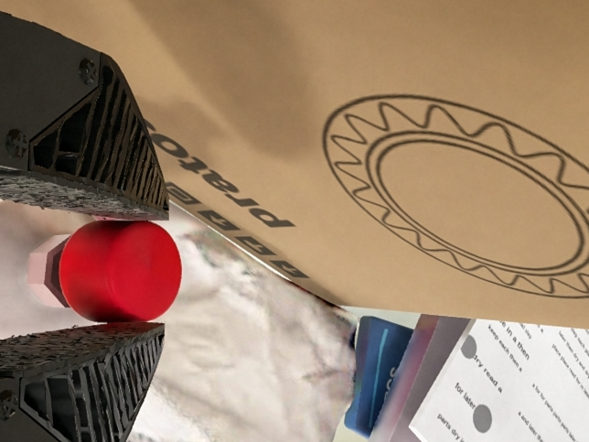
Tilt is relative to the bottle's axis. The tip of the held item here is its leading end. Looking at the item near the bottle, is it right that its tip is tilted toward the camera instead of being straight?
Yes
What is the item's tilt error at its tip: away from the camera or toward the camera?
The tip is off by 21.8° toward the camera.
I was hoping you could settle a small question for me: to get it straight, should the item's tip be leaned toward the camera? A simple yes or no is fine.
No
